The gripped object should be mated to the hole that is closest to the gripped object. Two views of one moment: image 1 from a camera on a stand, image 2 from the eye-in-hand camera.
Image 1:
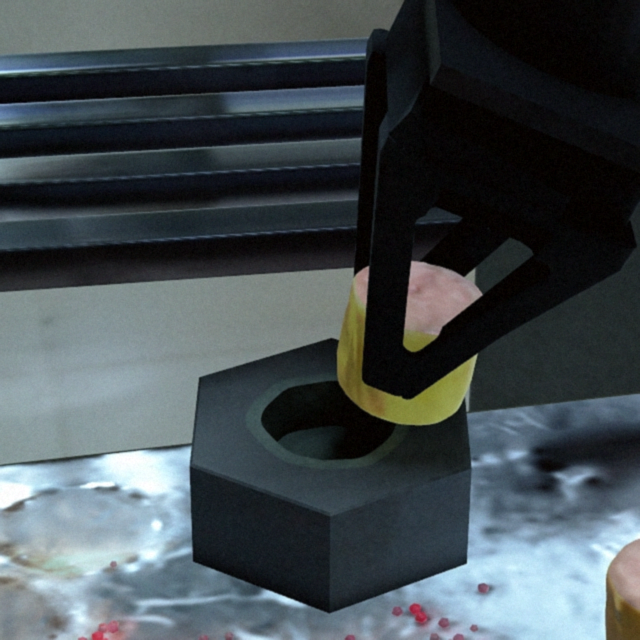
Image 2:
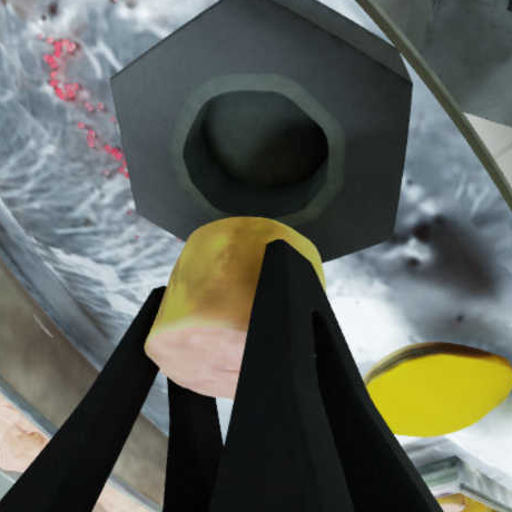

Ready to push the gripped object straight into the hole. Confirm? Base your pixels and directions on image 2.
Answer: Not yet. Swing the gripped object's back end 8° left and 6° closer to the camera, pivoting on its leading end. Move the gripped object 8.6 mm left and 18.8 mm closer to the camera. Then slide it straight in.
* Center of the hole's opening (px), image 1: (330, 419)
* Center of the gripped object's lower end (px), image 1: (399, 393)
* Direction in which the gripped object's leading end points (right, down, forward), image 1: [-0.17, 0.85, 0.50]
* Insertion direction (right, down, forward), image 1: [0.00, 0.85, 0.52]
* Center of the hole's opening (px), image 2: (253, 160)
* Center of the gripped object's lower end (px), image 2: (251, 259)
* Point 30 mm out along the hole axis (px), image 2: (221, 231)
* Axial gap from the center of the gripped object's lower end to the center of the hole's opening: 14.7 mm
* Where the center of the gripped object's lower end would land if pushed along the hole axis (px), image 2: (263, 225)
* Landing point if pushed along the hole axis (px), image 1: (398, 437)
